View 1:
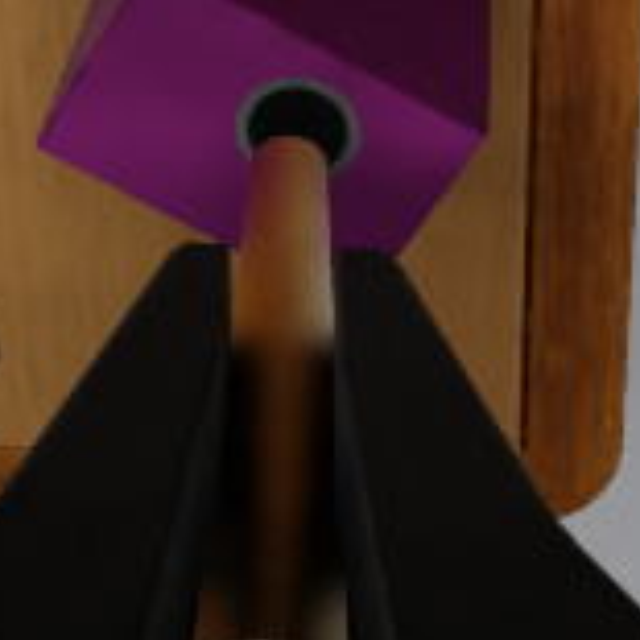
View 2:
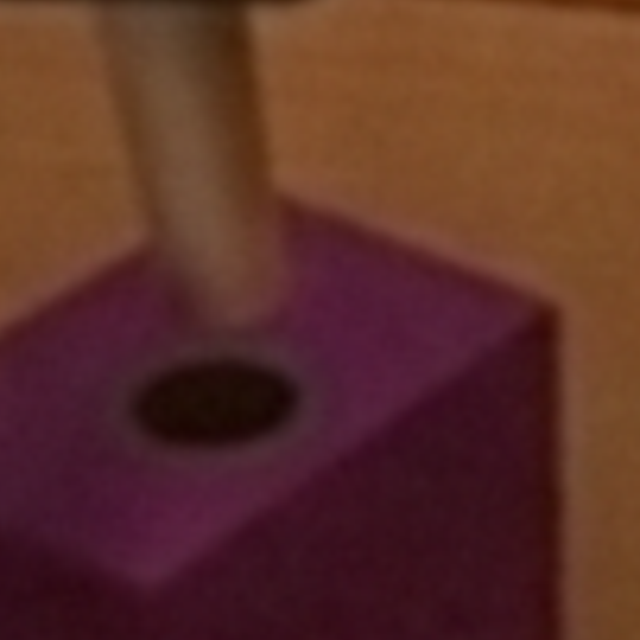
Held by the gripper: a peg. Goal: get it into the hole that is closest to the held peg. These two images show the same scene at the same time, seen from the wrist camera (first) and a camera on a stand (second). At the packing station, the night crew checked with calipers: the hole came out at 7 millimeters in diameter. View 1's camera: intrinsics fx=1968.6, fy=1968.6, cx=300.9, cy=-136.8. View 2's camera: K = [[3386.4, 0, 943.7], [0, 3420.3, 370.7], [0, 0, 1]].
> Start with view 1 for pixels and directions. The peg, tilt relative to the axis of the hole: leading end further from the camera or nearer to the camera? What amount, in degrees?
nearer, 4 degrees

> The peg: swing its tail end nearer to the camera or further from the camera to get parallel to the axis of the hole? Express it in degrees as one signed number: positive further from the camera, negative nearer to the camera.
-4

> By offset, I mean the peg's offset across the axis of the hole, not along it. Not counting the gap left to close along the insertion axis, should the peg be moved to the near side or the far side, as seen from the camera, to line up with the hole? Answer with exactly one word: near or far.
far

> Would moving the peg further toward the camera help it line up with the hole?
No

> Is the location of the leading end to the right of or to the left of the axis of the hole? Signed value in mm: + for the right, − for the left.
-0.2

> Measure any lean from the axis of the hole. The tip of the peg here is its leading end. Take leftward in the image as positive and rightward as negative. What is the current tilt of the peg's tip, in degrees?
5°
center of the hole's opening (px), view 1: (297, 131)
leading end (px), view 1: (288, 166)
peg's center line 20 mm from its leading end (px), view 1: (280, 385)
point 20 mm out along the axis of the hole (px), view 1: (266, 313)
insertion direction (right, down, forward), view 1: [0.09, -0.42, 0.90]
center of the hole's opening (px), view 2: (215, 403)
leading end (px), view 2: (225, 290)
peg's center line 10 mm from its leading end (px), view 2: (184, 80)
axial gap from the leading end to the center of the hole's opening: 5.5 mm
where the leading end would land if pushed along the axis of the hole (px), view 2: (233, 402)
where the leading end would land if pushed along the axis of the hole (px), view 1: (296, 122)
